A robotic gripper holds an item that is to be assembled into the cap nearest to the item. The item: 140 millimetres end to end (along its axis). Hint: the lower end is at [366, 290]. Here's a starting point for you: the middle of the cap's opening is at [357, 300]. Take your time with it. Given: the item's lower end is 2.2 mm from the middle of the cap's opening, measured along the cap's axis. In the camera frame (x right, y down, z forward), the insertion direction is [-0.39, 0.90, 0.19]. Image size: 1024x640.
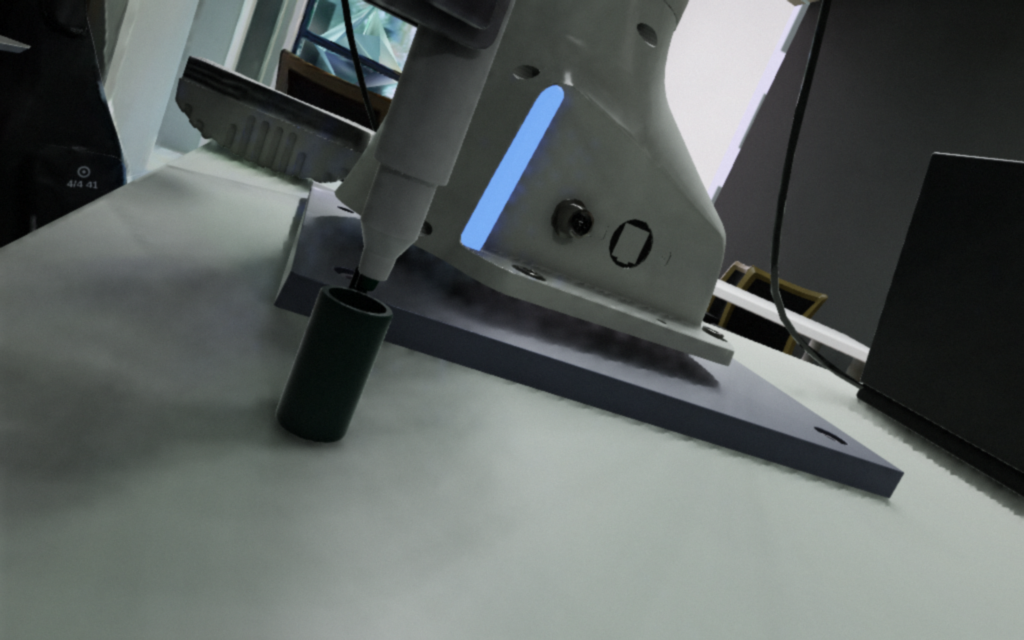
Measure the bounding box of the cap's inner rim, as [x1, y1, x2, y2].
[328, 288, 386, 313]
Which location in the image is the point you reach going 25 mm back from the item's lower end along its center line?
[402, 191]
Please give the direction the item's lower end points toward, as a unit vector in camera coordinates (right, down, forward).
[-0.38, 0.88, 0.27]
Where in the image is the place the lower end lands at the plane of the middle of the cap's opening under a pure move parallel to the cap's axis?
[363, 298]
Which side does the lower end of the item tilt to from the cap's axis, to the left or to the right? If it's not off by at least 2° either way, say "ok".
ok
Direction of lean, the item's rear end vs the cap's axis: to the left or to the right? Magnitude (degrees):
1° left
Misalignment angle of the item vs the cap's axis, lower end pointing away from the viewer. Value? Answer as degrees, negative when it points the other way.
5
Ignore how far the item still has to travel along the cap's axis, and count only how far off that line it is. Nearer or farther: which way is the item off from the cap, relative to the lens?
Farther
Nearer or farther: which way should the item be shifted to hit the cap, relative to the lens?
Nearer
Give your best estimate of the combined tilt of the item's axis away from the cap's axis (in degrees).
5
